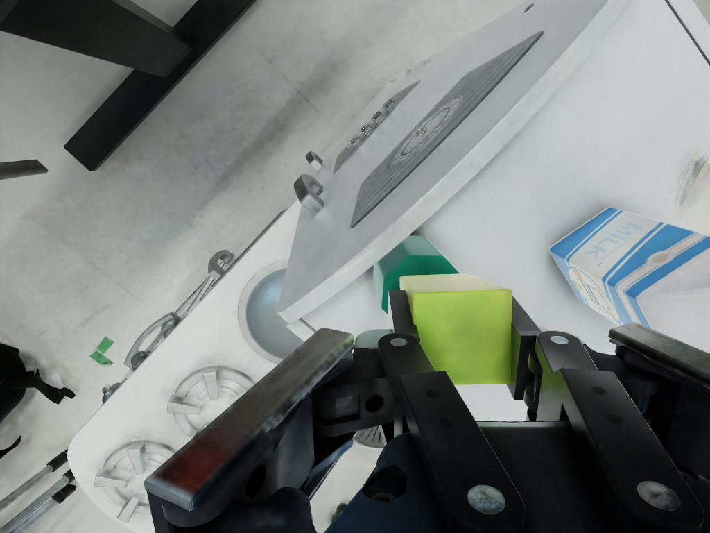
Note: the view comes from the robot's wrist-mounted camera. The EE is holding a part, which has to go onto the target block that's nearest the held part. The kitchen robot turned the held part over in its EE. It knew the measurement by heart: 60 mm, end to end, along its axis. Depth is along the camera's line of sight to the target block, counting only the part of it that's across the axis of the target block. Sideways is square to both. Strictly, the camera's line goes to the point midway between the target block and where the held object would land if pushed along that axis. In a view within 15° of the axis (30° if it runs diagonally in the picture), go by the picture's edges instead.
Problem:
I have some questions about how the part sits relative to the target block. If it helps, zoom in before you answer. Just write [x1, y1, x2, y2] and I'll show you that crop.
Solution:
[300, 150, 590, 440]
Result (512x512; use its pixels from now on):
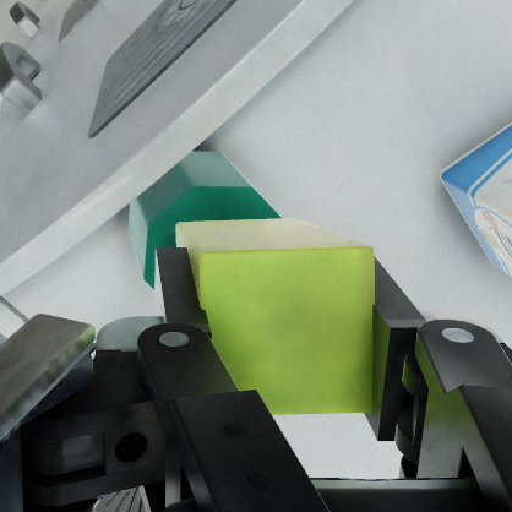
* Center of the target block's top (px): (217, 255)
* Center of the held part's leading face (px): (238, 278)
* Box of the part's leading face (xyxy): [175, 217, 300, 339]
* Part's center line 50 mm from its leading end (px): (277, 320)
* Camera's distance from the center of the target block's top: 21.9 cm
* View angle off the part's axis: 12°
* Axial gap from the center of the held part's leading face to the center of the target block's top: 15.9 mm
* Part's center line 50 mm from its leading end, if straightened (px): (300, 381)
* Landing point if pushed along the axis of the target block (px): (224, 255)
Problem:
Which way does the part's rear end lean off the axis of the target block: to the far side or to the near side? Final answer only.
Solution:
Near side
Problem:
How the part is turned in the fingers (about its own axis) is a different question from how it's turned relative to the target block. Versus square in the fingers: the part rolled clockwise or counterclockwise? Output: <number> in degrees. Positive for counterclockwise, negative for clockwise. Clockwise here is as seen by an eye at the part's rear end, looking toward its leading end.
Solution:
1
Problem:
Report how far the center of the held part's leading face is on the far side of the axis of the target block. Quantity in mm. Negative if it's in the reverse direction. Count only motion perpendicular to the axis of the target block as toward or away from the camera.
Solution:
0.9
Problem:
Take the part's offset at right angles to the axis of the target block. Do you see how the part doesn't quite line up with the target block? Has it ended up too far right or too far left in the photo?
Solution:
It's ended up too far right.
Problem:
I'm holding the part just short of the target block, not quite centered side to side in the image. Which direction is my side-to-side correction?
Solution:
Leftward.
